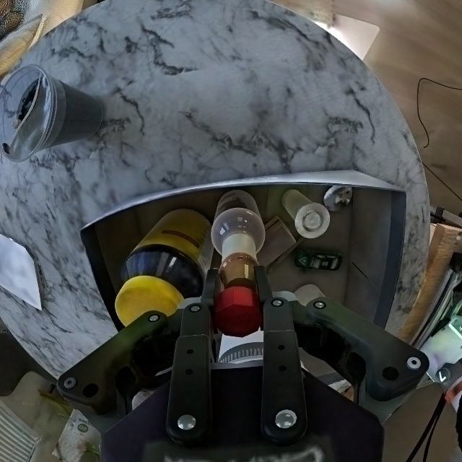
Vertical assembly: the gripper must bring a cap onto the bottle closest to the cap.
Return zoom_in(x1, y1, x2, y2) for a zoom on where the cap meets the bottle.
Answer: zoom_in(190, 260, 290, 360)
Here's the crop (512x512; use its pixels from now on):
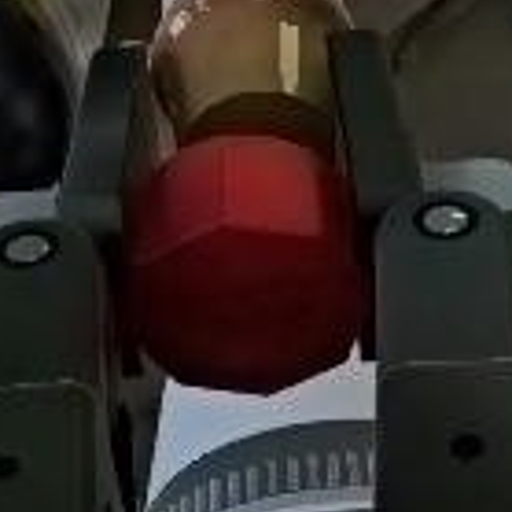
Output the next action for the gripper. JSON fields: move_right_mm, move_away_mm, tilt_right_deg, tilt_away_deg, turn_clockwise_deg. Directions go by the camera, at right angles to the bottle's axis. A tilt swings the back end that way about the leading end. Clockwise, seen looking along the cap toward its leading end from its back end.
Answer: {"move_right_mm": 1.9, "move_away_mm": -2.5, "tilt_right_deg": 0, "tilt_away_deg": -1, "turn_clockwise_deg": 0}
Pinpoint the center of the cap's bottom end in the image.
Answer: (244, 223)
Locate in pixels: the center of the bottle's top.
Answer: (259, 159)
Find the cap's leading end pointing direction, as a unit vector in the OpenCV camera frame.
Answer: [0.01, -0.37, 0.93]
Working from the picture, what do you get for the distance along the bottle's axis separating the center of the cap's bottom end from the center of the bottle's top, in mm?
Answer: 8.1 mm
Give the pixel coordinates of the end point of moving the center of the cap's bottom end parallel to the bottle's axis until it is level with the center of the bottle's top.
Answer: (243, 178)
